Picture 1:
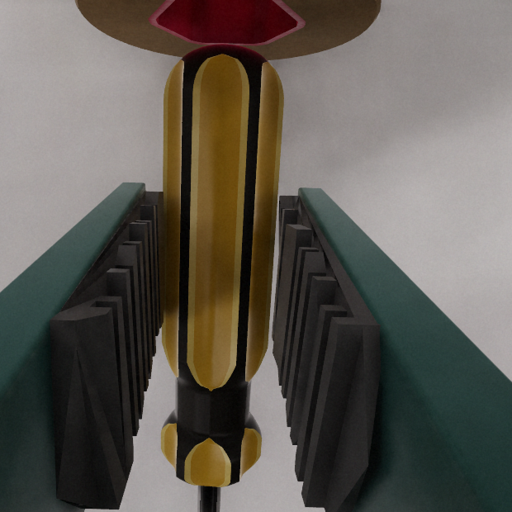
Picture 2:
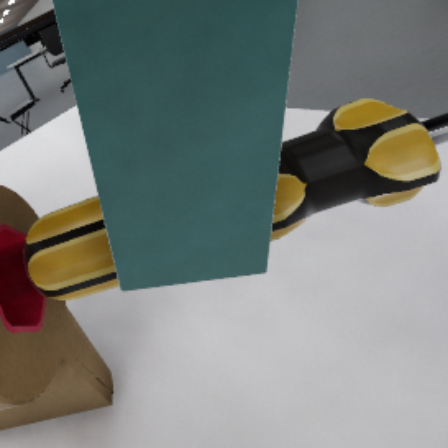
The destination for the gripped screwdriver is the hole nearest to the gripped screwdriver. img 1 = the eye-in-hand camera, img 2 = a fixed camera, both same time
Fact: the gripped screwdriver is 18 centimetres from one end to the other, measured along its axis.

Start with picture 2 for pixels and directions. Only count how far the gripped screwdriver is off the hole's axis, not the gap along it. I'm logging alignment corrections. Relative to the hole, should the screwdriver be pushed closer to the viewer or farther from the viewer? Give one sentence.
It should be pushed farther from the viewer.
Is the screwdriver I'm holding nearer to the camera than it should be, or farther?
It's nearer than it should be.
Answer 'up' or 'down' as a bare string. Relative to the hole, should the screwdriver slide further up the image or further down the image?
down
